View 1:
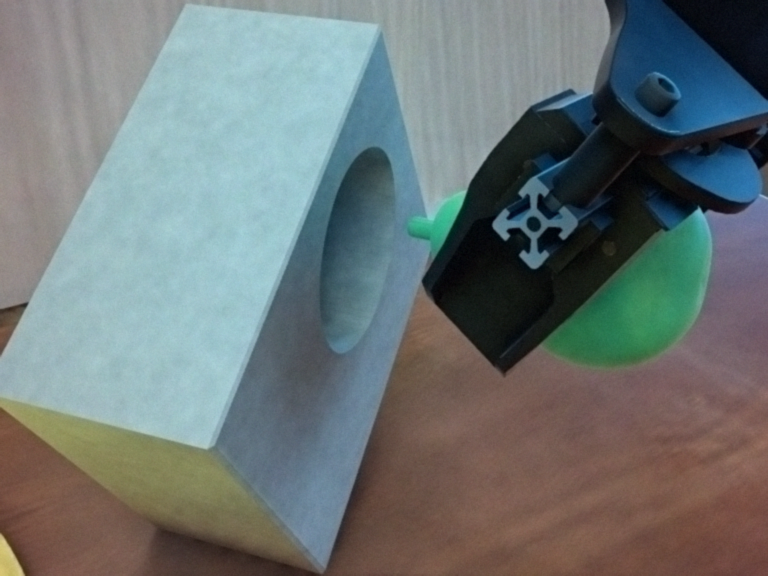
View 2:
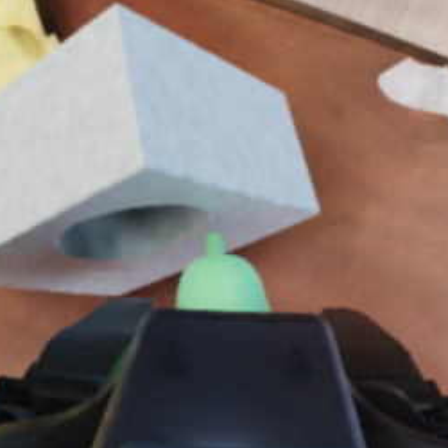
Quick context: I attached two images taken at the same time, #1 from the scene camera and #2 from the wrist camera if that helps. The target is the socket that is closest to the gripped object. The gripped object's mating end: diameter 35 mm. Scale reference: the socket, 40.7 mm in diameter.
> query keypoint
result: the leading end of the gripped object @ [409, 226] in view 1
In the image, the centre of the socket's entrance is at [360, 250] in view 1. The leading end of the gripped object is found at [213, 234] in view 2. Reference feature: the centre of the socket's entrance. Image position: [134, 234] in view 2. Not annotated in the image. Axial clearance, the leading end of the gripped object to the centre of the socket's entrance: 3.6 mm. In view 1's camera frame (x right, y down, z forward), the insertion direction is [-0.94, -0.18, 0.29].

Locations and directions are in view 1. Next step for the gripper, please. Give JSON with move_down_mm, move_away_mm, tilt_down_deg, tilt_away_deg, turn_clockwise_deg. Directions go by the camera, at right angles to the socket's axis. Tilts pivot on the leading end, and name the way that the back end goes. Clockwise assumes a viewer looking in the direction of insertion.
{"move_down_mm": 6.5, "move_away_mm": -18.6, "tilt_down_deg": -1, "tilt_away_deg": 7, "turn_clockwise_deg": 0}
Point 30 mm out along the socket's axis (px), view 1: [512, 277]
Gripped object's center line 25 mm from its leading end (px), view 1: [522, 247]
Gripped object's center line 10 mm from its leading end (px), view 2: [217, 271]
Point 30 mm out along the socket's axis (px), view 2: [157, 350]
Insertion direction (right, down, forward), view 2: [-0.23, -0.85, 0.46]
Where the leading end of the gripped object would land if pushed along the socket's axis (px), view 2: [210, 221]
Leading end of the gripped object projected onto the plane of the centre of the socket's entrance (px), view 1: [393, 223]
